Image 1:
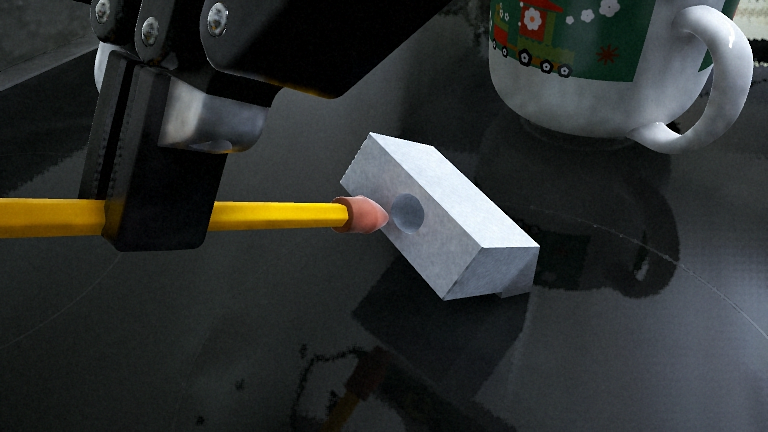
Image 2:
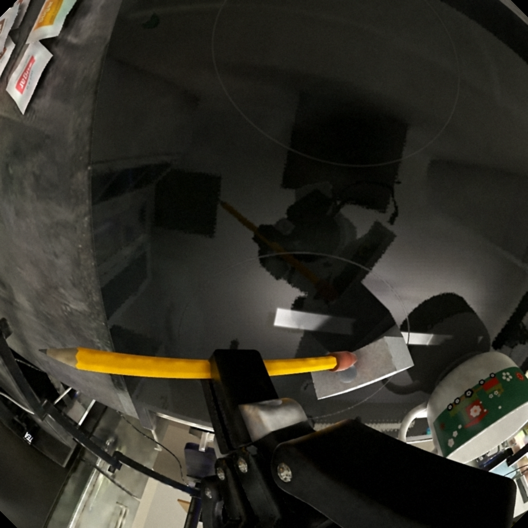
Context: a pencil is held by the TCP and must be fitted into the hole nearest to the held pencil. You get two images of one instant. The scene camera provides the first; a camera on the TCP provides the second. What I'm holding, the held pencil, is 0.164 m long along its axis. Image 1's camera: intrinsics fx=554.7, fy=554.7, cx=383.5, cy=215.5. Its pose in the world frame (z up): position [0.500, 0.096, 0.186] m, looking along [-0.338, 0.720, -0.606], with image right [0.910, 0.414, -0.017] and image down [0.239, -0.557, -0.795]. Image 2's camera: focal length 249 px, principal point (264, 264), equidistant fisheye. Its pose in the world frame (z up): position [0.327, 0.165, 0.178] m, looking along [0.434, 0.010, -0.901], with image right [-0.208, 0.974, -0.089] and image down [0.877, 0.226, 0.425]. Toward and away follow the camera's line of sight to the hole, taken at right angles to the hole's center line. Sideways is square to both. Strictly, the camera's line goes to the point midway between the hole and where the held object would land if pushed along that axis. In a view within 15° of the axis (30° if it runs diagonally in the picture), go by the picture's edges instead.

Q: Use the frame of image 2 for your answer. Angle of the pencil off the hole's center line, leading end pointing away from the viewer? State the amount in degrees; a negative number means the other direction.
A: -4
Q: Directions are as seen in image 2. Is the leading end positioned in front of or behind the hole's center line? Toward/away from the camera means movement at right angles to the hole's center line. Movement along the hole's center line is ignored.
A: In front
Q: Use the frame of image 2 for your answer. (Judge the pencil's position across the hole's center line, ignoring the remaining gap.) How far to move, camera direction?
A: 5.8 mm away from the camera.
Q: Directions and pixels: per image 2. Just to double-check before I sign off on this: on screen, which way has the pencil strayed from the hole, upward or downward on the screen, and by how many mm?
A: Upward, 8.9 mm
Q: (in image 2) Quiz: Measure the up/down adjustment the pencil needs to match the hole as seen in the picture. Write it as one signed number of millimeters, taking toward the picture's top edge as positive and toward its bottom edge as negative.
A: -8.9 mm
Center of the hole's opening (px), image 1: (407, 212)
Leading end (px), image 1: (381, 214)
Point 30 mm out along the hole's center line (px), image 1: (346, 209)
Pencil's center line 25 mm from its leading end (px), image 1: (334, 215)
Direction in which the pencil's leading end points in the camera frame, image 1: [0.59, -0.01, 0.81]
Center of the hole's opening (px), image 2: (347, 373)
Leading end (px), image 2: (352, 359)
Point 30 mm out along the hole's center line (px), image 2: (320, 377)
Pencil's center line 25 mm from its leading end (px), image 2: (329, 362)
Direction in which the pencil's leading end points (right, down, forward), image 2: [0.80, 0.21, 0.57]
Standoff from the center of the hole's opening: 1.5 mm
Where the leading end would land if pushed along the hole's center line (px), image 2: (353, 359)
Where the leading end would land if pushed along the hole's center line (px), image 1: (383, 214)
